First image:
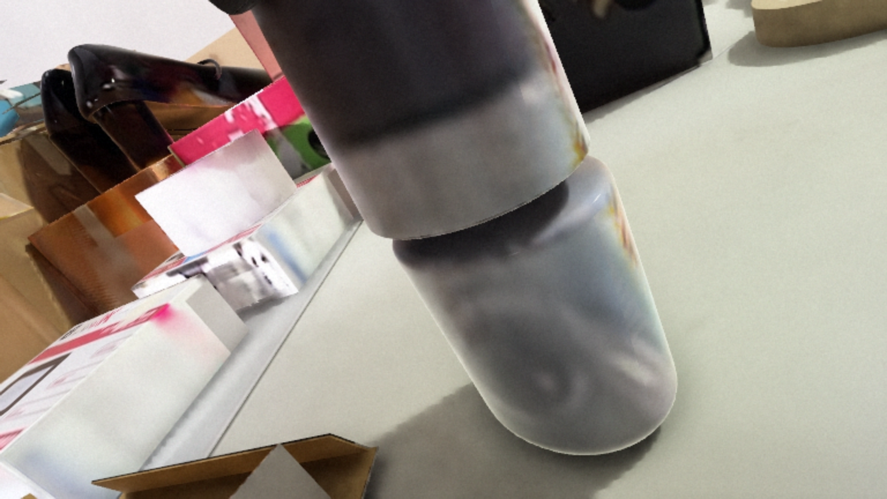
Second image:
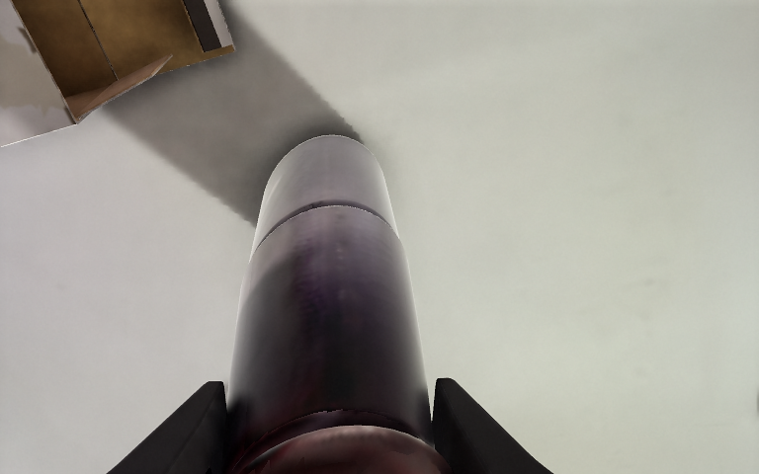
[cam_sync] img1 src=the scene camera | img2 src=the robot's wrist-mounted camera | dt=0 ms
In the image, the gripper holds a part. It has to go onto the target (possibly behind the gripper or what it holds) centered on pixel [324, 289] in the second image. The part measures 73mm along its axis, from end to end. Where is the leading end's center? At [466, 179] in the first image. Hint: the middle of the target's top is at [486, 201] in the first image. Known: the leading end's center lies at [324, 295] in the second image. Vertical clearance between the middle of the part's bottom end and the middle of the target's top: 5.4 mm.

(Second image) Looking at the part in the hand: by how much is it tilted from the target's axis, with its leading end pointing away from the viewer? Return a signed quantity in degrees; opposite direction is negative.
-0.7

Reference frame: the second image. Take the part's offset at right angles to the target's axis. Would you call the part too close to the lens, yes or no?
Yes

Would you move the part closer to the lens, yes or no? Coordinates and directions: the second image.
No
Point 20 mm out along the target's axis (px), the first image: [439, 105]
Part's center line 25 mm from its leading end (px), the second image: [325, 364]
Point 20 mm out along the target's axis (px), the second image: [325, 338]
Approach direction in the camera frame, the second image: [-0.08, -0.48, 0.87]
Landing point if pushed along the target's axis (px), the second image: [324, 283]
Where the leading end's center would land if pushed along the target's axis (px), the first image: [478, 203]

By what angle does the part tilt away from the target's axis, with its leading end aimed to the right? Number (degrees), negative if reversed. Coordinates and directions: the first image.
-0.7
